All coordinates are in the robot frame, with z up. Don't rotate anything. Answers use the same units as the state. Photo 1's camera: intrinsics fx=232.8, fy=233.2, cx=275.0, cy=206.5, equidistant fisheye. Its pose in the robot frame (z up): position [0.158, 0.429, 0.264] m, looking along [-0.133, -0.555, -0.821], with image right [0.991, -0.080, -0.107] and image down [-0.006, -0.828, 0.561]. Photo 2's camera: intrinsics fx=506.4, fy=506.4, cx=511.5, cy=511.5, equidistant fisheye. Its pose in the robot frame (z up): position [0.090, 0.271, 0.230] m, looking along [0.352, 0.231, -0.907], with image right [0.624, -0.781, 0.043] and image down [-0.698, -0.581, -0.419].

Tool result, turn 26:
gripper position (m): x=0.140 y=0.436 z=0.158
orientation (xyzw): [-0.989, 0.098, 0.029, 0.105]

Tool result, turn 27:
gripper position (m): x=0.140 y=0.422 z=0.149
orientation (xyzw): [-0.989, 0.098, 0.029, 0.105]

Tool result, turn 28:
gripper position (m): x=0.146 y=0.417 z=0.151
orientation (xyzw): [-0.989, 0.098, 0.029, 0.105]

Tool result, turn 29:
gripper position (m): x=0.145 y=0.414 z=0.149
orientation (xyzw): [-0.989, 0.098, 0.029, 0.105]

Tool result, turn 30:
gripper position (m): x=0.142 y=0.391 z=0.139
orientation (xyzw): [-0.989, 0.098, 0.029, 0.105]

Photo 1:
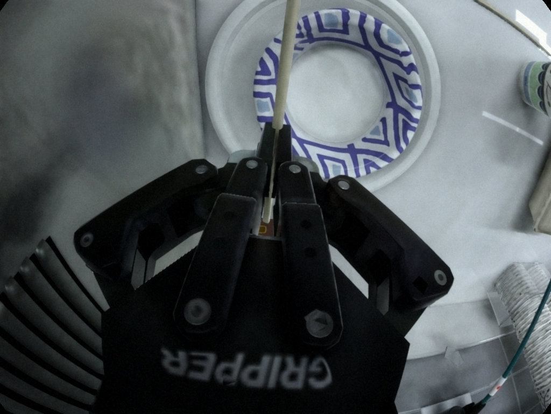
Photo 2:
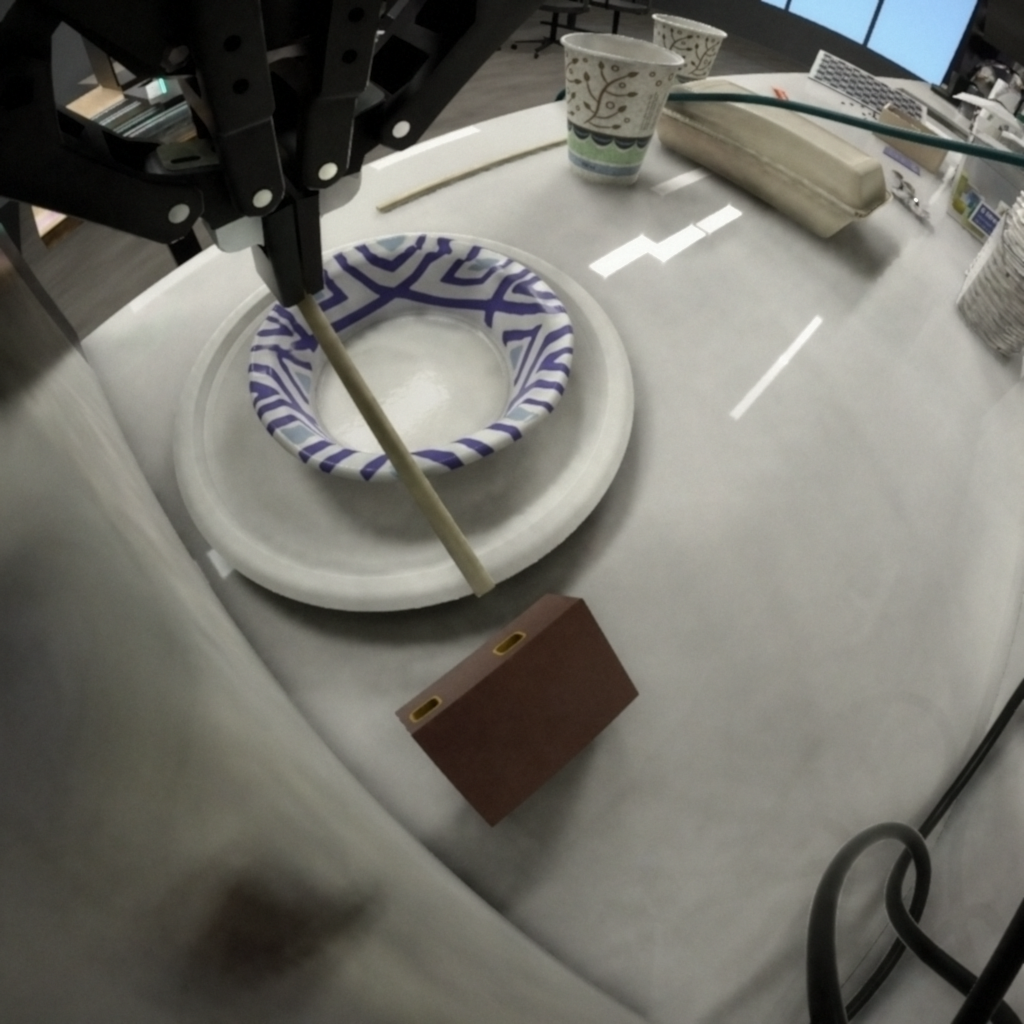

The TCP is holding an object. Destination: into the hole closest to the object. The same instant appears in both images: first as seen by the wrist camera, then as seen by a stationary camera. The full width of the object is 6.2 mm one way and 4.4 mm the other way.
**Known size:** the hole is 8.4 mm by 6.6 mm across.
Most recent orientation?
[-0.989, 0.098, 0.029, 0.105]
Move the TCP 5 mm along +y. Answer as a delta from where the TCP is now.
x=0.000 y=0.005 z=0.000
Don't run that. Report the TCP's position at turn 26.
x=0.140 y=0.436 z=0.158
